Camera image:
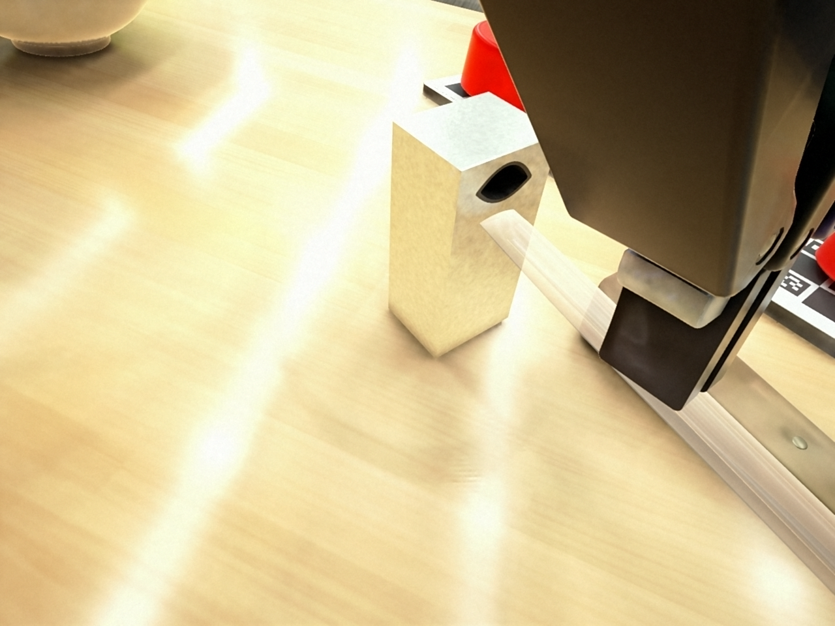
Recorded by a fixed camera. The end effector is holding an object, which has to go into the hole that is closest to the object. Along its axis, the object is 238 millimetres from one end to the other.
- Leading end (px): (497, 216)
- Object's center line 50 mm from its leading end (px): (630, 349)
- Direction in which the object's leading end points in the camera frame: [-0.58, -0.71, 0.39]
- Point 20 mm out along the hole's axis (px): (559, 220)
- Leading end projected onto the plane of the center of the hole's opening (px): (489, 210)
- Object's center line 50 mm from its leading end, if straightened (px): (645, 329)
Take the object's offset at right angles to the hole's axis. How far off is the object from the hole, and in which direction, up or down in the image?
8.5 mm down
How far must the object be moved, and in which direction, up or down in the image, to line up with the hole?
8.5 mm up
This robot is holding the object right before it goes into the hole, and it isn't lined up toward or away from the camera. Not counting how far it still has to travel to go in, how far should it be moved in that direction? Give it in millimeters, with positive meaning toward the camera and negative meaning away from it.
+1.8 mm
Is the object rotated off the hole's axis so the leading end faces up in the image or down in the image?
Up
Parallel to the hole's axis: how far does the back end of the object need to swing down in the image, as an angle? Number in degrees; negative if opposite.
-7
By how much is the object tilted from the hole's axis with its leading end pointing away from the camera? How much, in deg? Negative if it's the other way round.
-7
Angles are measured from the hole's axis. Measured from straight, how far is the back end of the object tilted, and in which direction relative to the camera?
7°, away from the camera
